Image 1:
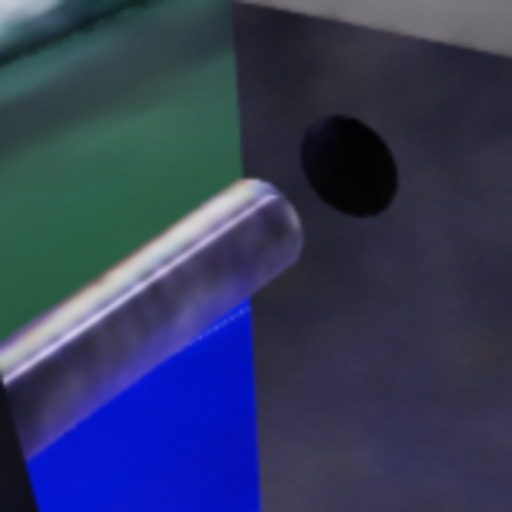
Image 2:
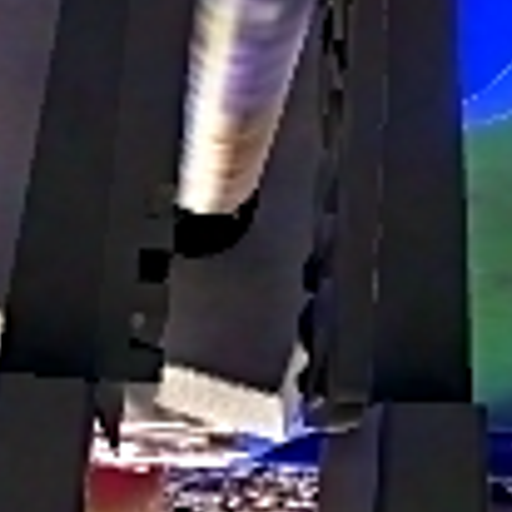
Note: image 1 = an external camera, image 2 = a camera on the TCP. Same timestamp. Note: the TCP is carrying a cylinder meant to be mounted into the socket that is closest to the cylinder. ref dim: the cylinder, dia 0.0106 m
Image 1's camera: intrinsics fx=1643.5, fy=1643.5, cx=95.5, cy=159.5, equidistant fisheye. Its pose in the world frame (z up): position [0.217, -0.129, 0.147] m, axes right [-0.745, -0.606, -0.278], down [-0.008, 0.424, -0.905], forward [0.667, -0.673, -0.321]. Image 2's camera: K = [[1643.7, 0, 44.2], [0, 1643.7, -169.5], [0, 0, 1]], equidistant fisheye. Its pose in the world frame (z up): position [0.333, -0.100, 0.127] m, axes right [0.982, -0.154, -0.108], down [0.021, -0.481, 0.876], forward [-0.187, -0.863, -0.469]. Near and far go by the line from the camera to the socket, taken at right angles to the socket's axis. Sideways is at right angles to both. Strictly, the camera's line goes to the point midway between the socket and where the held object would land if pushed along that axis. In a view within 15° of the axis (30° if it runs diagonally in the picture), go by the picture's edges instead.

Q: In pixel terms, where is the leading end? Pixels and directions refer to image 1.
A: [266, 221]

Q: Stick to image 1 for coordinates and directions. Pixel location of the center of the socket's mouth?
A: [348, 167]

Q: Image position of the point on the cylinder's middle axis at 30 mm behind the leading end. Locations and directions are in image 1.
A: [69, 362]

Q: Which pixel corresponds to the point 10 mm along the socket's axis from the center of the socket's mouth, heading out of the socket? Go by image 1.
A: [302, 206]

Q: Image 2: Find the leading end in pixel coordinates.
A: [208, 163]

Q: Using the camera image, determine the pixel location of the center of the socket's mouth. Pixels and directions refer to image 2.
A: [197, 199]

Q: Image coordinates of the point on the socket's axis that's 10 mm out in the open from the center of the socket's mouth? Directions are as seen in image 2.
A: [190, 172]

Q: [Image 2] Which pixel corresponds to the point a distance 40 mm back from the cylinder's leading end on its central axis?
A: [240, 5]

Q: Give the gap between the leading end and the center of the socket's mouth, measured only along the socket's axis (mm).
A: 14.2 mm

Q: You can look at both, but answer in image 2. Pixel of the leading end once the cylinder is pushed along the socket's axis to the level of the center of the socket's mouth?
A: [216, 202]

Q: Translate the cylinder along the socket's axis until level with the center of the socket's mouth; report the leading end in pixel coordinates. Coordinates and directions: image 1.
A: [333, 164]

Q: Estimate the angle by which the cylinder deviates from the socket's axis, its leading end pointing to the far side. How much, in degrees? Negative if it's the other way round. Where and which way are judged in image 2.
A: 1

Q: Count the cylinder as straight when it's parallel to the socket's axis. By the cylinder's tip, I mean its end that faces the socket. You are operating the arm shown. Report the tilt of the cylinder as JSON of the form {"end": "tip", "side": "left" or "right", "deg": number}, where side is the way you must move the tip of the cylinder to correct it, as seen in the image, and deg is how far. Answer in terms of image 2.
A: {"end": "tip", "side": "right", "deg": 7}

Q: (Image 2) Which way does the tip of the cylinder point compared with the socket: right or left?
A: Left

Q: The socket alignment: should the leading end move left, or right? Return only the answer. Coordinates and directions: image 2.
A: left

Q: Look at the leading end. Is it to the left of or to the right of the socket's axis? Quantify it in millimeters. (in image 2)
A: right, 1.9 mm

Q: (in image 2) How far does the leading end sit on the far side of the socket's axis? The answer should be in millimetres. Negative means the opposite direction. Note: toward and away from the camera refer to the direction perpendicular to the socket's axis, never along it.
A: -0.8

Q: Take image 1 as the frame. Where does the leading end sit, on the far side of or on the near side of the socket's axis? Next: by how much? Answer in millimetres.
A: far side, 1.6 mm

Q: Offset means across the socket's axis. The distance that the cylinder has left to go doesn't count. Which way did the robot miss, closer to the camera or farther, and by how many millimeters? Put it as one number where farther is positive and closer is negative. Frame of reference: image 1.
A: +1.6 mm
